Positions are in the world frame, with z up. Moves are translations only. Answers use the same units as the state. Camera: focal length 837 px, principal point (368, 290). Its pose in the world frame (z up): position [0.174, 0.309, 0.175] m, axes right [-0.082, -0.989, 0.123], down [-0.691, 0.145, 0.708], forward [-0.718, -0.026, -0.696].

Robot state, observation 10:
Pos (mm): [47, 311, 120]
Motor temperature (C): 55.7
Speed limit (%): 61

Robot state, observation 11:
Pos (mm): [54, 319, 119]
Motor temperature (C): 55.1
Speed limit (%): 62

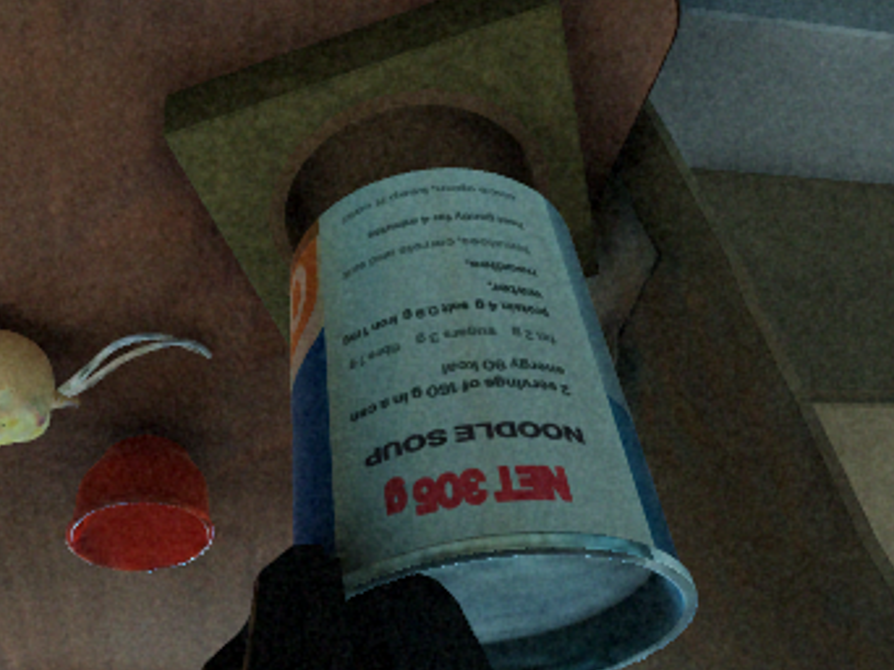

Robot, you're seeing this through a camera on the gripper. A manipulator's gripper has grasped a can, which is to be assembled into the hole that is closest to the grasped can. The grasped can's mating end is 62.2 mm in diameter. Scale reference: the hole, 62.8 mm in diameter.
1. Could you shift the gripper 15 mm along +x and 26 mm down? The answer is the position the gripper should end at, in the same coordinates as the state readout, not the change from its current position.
[69, 319, 93]

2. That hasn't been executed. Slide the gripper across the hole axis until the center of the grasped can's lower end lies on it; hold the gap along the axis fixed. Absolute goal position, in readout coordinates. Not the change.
[48, 319, 119]
